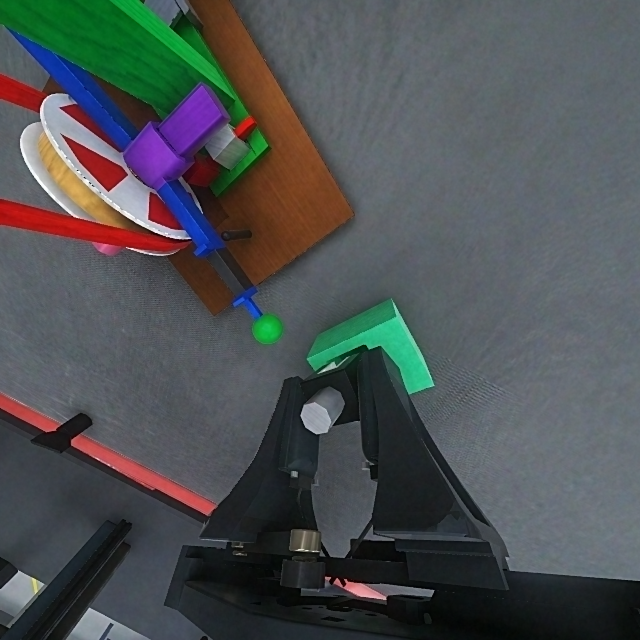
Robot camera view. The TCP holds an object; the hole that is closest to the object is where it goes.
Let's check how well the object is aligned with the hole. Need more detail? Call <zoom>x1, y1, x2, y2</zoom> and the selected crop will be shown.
<zoom>270, 330, 440, 500</zoom>
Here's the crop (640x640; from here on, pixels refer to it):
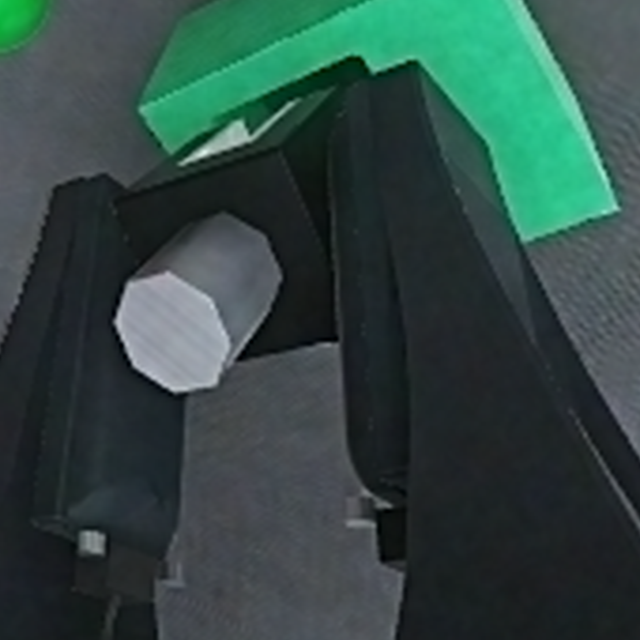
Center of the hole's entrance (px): [320, 150]
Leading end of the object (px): [300, 183]
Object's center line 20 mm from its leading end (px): [255, 235]
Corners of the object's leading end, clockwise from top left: [196, 133], [345, 81], [414, 238], [259, 277]
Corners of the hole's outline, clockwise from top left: [207, 119], [358, 51], [437, 181], [286, 239]
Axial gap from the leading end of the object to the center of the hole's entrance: 0.94 cm
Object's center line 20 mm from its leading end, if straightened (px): [289, 266]
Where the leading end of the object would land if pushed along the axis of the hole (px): [305, 151]
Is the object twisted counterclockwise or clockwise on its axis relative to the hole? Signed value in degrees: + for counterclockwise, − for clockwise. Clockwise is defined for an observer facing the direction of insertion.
-2
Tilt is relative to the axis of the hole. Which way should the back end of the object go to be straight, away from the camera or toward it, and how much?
Away from the camera, 10 degrees.
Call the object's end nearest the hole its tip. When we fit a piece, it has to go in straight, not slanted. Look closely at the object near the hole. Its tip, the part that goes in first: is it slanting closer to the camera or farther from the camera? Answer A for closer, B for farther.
B
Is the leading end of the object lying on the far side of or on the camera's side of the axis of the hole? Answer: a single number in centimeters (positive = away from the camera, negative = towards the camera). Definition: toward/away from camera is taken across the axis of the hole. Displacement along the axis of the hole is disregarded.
0.07
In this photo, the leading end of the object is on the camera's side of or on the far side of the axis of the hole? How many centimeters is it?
0.07 cm to the far side
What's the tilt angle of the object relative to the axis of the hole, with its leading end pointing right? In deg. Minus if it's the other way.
15
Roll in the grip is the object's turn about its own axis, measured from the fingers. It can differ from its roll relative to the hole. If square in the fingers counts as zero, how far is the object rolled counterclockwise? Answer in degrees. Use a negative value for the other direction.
0
